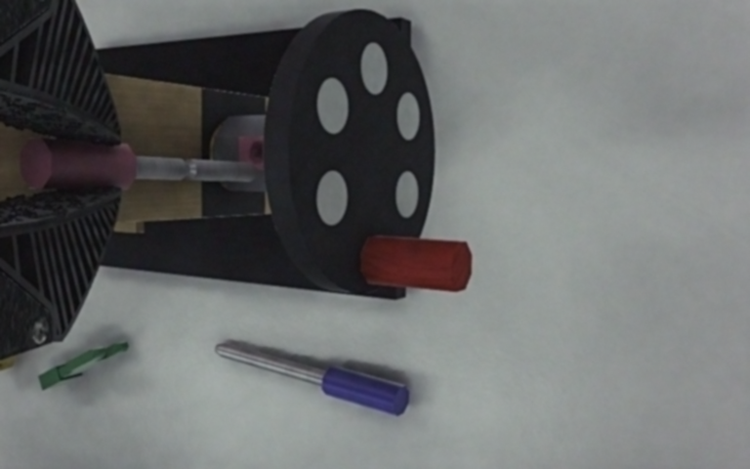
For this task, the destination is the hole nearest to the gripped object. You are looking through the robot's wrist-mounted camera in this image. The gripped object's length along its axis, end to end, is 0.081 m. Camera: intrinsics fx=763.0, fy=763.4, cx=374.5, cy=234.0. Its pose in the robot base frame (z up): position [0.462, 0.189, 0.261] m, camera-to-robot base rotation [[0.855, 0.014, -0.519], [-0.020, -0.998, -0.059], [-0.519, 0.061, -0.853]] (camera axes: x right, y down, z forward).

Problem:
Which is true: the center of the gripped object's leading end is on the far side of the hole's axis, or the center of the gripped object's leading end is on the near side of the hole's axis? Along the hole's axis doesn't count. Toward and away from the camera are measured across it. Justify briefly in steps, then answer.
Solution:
Leading end at (255, 172), hole at (257, 153)
Gap along the axis ≈ 3.0 mm
Pushed straight in, it lands at (261, 172)
Its miss has a component of 4.3 px to the near side
Scale that way ≈ 2.35 px/mm
Offset = 4.3 / 2.35 = 1.8 mm
Final answer: near side
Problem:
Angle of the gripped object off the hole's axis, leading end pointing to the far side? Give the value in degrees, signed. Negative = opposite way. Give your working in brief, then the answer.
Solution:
If it were straight, the gripped object would be seen about 40° from end-on
It's seen about 40° from end-on
Its rear end leans 40 - 40 = 0°
Final answer: 0
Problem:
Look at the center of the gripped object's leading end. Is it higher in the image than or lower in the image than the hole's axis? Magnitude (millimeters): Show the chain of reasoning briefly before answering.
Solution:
Leading end at (255, 172), hole at (257, 153)
Gap along the axis ≈ 3.0 mm
Pushed straight in, it lands at (261, 172)
Its miss has a component of 19.3 px toward the bottom of the picture
Scale that way ≈ 3.03 px/mm
Offset = 19.3 / 3.03 = 6.4 mm
Final answer: lower, 6.4 mm
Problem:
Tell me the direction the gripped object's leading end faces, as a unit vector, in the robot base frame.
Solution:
[-0.01, -0.02, -1.00]
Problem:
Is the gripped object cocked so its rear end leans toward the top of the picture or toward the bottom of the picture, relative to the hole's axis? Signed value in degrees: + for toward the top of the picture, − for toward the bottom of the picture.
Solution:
1
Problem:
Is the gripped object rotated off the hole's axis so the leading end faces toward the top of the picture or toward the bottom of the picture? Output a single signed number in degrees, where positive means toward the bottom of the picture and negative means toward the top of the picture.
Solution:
1
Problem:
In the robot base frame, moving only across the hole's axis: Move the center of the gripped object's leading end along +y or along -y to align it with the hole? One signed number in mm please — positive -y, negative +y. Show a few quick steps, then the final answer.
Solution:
Move toward the bottom of the picture ≈ -6.4 mm, along [-0.06, -1.00, 0.00]
Move to the far side ≈ 1.8 mm, along [-1.00, 0.06, 0.00]
y: -6.4 × -1.0 + 1.8 × 0.06 = 6.5 mm
Final answer: -6.5
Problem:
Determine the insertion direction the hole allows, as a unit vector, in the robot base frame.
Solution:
[0.00, 0.00, -1.00]
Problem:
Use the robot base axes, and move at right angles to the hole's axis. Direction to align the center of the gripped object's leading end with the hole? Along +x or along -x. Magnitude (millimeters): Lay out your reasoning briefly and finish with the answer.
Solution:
Move toward the bottom of the picture ≈ -6.4 mm, along [-0.06, -1.00, 0.00]
Move to the far side ≈ 1.8 mm, along [-1.00, 0.06, 0.00]
x: -6.4 × -0.06 + 1.8 × -1.0 = -1.4 mm
Final answer: -x, 1.4 mm
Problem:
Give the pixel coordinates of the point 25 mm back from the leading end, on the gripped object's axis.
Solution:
(202, 170)
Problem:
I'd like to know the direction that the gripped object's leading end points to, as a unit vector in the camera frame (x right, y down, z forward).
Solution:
[0.51, -0.04, 0.86]
